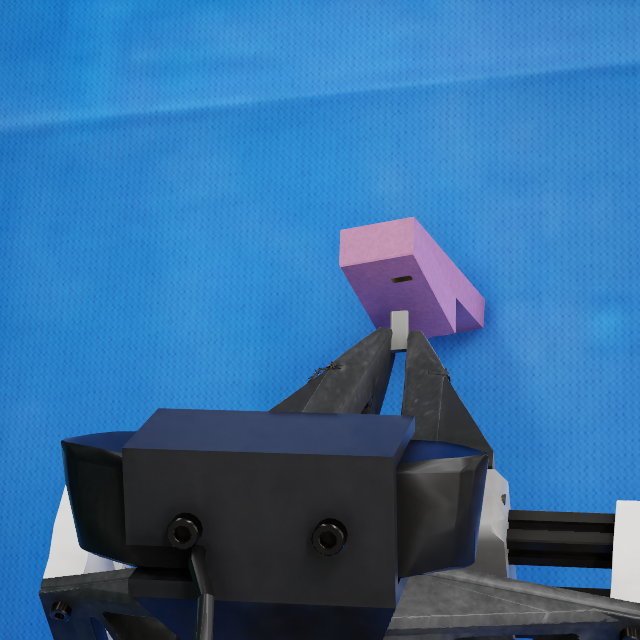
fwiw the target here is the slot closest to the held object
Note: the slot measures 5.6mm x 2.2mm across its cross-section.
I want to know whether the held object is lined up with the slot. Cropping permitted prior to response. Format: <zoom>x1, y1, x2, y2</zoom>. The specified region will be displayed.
<zoom>340, 270, 460, 390</zoom>
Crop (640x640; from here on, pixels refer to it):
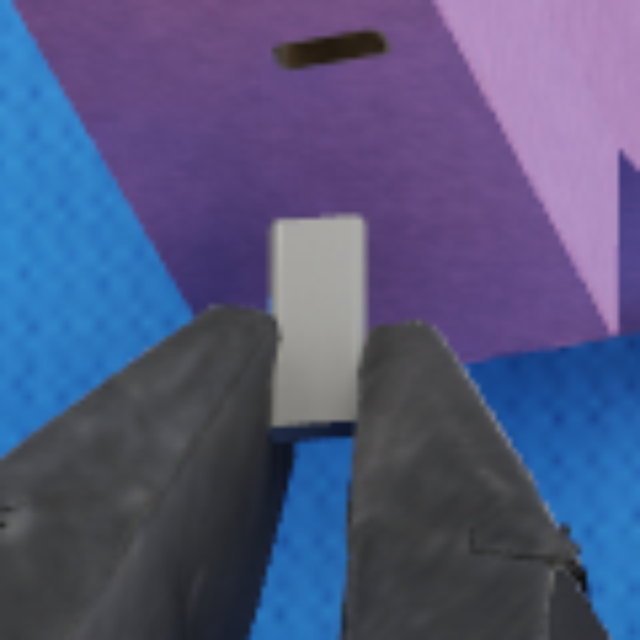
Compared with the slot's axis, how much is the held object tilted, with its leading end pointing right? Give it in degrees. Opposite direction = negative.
-1
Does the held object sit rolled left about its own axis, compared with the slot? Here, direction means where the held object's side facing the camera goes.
No
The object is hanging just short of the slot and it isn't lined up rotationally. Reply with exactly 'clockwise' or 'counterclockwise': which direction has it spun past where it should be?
clockwise
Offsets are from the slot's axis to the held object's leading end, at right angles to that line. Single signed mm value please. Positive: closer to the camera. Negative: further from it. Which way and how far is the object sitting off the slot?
-4.7
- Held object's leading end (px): (317, 227)
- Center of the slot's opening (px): (331, 49)
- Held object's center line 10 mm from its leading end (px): (316, 383)
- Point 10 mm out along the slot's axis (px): (328, 204)
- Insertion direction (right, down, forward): [0.04, -0.82, 0.57]
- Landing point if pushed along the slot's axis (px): (320, 100)
